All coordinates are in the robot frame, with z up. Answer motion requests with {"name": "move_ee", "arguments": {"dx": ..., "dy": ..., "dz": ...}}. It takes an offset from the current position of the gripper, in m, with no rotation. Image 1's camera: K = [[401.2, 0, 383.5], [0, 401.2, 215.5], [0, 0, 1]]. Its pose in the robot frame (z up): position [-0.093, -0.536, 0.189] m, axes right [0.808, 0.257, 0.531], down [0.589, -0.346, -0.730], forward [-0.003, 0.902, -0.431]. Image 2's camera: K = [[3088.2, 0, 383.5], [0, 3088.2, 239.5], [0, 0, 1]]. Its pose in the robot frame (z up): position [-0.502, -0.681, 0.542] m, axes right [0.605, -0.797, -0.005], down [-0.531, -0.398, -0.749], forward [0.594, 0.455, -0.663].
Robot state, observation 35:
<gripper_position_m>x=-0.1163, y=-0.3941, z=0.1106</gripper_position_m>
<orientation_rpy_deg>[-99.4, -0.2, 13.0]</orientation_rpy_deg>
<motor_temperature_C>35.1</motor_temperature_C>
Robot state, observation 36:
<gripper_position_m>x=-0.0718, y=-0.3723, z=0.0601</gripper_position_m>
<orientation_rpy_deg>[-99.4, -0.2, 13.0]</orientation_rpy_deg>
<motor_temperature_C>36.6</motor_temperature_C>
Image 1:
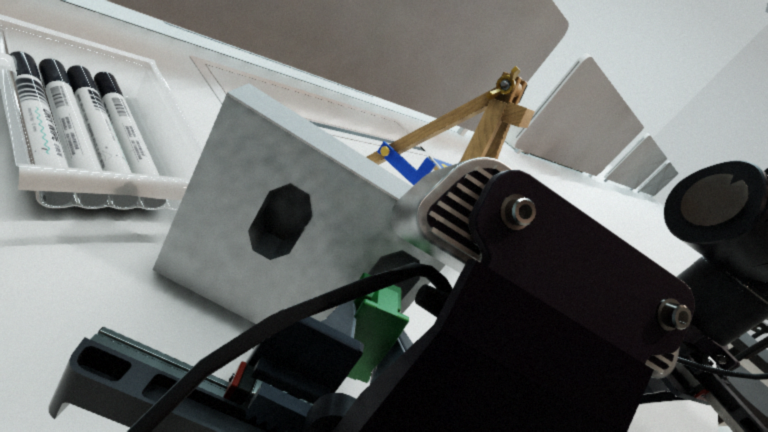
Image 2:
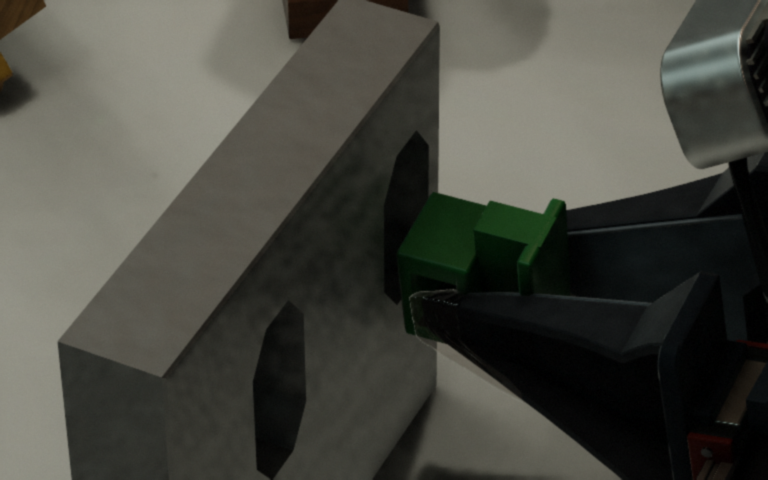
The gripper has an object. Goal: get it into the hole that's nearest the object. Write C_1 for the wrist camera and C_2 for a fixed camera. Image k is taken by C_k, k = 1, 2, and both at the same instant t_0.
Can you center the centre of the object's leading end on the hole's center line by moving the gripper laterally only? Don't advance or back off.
{"name": "move_ee", "arguments": {"dx": 0.0031, "dy": 0.0006, "dz": 0.0091}}

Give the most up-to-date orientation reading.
[-99.4, -0.2, 13.0]

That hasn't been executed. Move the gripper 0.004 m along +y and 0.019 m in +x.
{"name": "move_ee", "arguments": {"dx": 0.0190, "dy": 0.0040, "dz": 0.0000}}

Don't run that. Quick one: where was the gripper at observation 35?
x=-0.1163, y=-0.3941, z=0.1106
